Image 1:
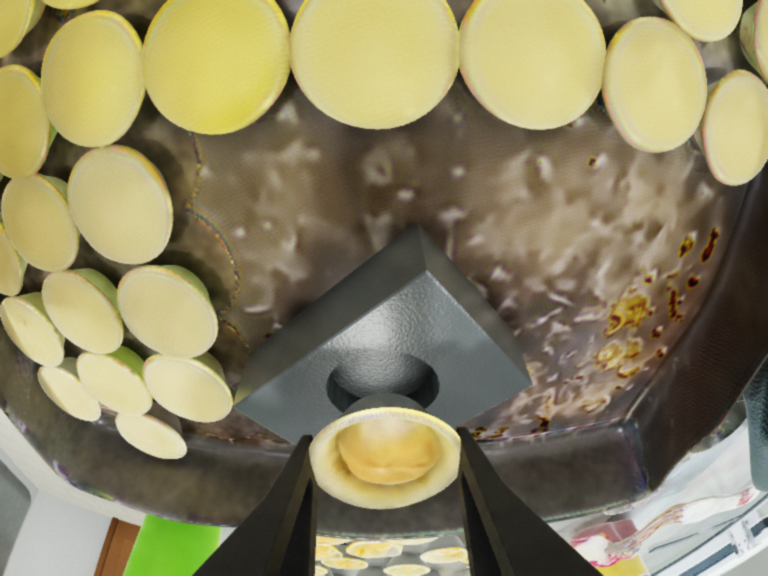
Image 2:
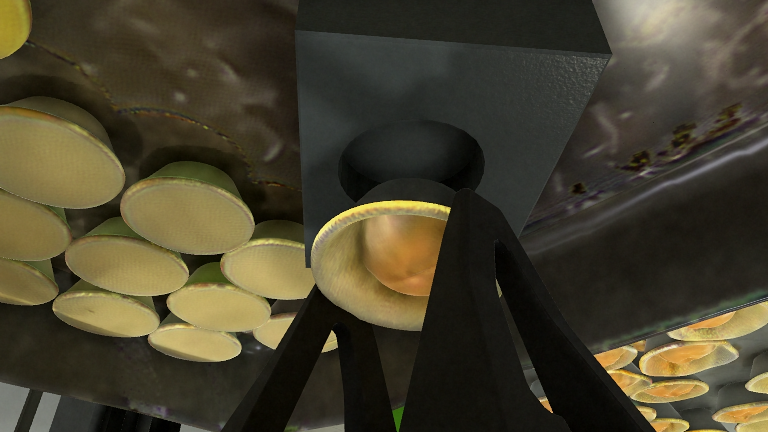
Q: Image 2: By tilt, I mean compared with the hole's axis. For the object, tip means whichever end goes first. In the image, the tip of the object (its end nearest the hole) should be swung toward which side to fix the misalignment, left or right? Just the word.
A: left
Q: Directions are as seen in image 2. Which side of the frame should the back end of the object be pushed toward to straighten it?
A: Right
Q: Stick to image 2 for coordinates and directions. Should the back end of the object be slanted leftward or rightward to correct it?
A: It should be slanted rightward.
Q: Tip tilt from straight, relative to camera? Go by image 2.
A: 7° away from the camera.
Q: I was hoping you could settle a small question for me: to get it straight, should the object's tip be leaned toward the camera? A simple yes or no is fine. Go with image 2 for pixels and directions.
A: Yes
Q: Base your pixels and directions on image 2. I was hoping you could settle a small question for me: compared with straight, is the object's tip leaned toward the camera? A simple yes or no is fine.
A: No
